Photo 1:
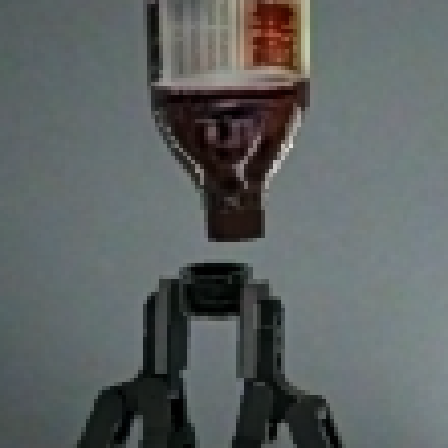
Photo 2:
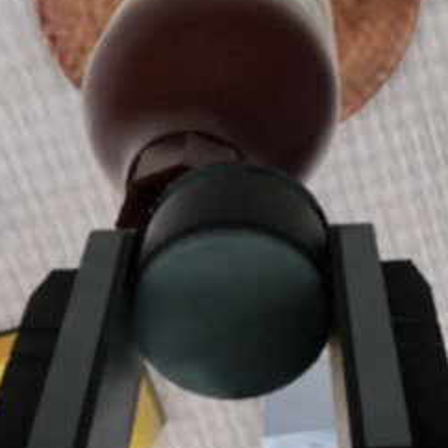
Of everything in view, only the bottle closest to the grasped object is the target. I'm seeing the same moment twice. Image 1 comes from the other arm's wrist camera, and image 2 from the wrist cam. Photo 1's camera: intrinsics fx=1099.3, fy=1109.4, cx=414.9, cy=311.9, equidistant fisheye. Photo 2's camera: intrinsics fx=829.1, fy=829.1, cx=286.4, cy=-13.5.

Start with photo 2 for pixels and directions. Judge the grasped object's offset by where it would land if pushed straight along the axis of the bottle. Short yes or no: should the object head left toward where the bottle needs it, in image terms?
Yes
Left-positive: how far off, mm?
-10 mm
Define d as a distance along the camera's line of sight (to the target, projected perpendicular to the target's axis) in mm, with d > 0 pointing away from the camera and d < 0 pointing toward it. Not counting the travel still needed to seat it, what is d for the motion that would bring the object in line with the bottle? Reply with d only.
7
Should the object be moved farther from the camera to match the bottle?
Yes
